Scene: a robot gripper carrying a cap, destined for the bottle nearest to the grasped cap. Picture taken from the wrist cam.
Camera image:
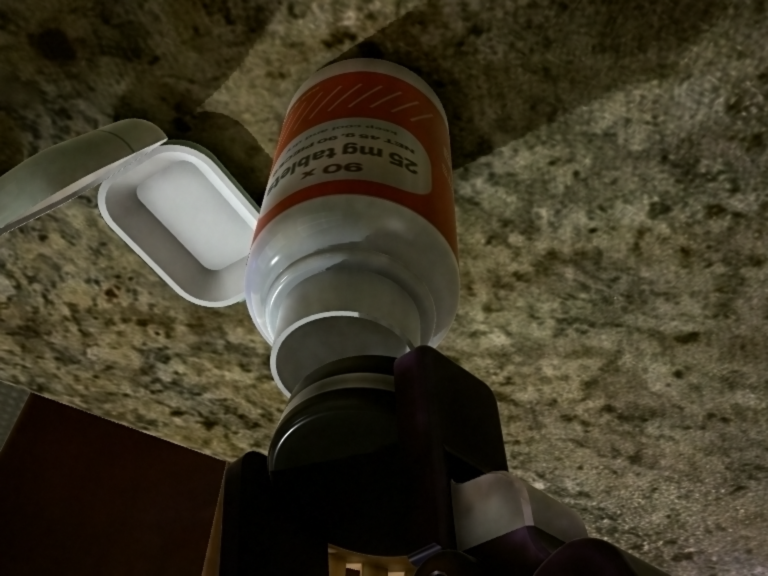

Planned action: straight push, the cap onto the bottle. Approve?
No. Swing the cap's rear end 8° to the right and 6° away from the viewer, pivoting on its leading end. Shift the cap 0.0086 m to the left and 0.0028 m toward the viewer. Then push it straight on.
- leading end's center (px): (383, 434)
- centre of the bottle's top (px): (345, 368)
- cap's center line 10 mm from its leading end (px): (374, 470)
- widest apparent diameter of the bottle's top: 151 px
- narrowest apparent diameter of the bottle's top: 107 px
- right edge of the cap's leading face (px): (484, 450)
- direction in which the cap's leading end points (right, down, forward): [0.17, -0.53, 0.83]
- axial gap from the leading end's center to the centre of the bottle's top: 0.0149 m
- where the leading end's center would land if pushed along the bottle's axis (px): (385, 380)
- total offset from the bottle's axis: 0.0090 m
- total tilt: 10°
